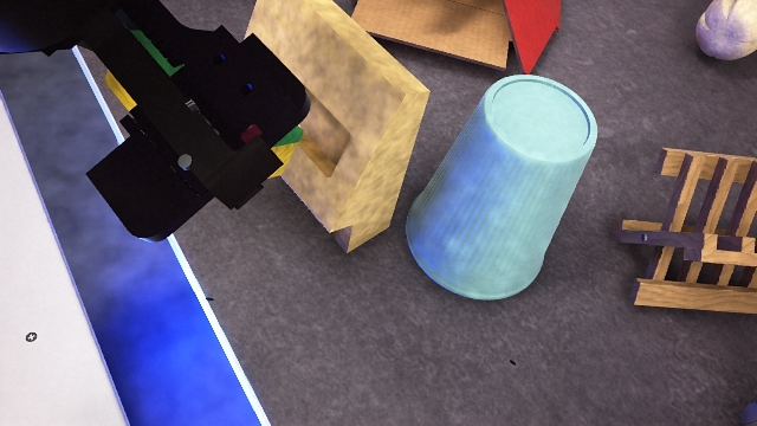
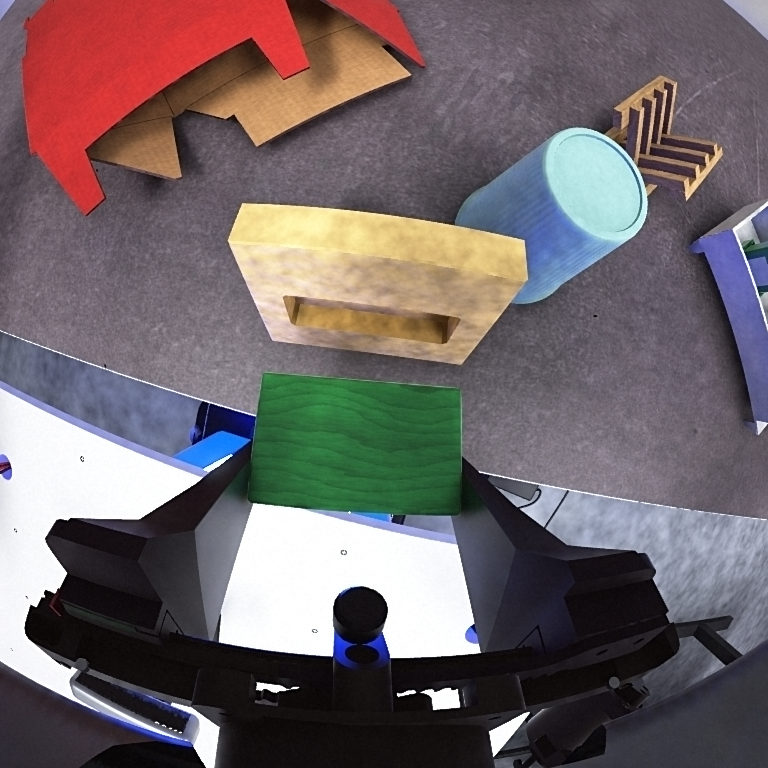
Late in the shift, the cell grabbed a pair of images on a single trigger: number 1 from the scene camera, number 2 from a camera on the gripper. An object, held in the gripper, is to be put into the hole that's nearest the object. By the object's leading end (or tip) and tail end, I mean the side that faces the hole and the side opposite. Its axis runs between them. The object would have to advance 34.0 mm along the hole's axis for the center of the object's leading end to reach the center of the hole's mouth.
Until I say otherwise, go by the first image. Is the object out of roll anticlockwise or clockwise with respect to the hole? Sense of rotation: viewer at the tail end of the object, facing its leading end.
clockwise
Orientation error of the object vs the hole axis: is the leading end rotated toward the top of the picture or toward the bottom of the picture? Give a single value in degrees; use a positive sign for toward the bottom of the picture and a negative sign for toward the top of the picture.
-1
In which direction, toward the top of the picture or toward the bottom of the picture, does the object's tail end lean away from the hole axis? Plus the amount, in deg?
1° down
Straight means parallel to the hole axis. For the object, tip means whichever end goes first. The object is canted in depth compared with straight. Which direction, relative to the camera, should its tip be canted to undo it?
Toward the camera
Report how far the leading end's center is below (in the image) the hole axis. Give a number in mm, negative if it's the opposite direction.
-6.7
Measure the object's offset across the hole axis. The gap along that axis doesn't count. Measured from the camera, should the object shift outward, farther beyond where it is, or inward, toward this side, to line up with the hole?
Outward
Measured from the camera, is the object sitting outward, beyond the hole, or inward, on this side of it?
Inward
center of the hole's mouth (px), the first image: [295, 110]
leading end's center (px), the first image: [245, 101]
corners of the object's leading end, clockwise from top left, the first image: [209, 28], [306, 131], [283, 176], [192, 75]
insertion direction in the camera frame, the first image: [0.65, -0.22, 0.73]
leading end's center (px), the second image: [360, 390]
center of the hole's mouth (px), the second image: [370, 320]
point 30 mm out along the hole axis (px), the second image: [361, 386]
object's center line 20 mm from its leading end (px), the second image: [357, 441]
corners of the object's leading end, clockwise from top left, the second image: [261, 370], [462, 386], [443, 406], [273, 392]
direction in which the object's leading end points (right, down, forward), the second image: [0.05, -0.94, 0.33]
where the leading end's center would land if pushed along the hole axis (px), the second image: [371, 311]
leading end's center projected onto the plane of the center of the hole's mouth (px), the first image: [301, 95]
